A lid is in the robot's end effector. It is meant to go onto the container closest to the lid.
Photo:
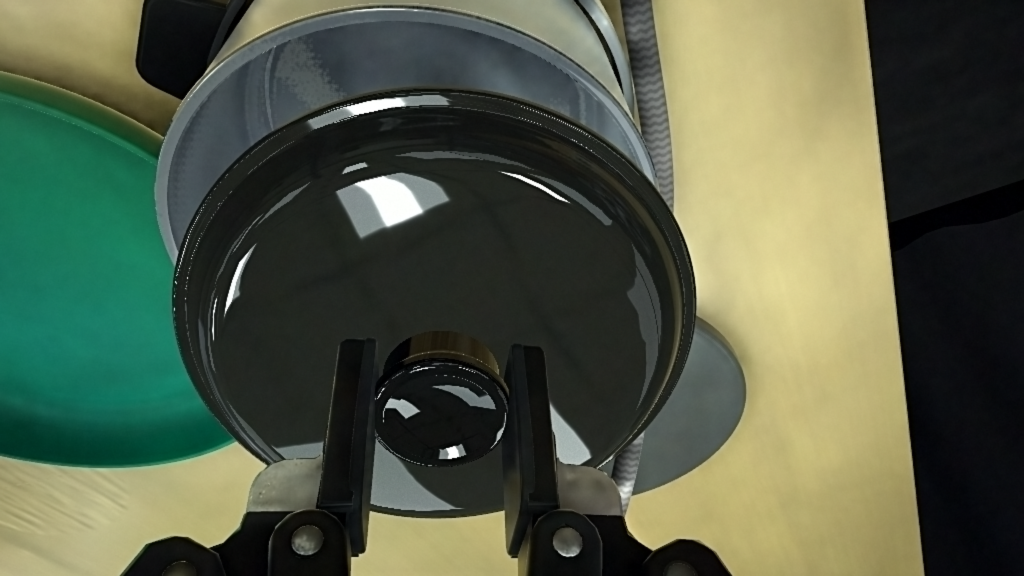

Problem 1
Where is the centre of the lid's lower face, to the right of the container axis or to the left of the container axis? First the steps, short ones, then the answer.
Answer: Leading end at [442, 337], container at [415, 247]
Gap along the axis ≈ 22.2 mm
Pushed straight on, it lands at [444, 273]
Its miss has a component of 30.6 px right
Scale that way ≈ 3.94 px/mm
Offset = 30.6 / 3.94 = 7.8 mm
Answer: Right

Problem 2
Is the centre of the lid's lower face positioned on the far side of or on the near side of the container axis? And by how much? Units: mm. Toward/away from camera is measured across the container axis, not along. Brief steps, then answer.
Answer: Leading end at [442, 337], container at [415, 247]
Gap along the axis ≈ 22.2 mm
Pushed straight on, it lands at [444, 273]
Its miss has a component of 24.2 px to the far side
Scale that way ≈ 2.89 px/mm
Offset = 24.2 / 2.89 = 8.4 mm
Answer: Far side, 8.4 mm

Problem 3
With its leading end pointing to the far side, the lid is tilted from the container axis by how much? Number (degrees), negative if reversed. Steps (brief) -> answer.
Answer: If it were straight, the lid would be seen about 48° from end-on
It's seen about 37° from end-on
Its rear end leans 48 - 37 = 11° to the near side, so its leading end points to the far side
Answer: 11

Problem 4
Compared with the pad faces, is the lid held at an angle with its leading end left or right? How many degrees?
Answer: 0°
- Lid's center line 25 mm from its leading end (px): [440, 408]
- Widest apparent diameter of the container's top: 508 px
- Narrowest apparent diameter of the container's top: 388 px
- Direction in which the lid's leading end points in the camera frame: [-0.07, -0.54, 0.84]
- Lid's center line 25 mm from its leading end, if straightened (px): [439, 424]
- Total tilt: 12°
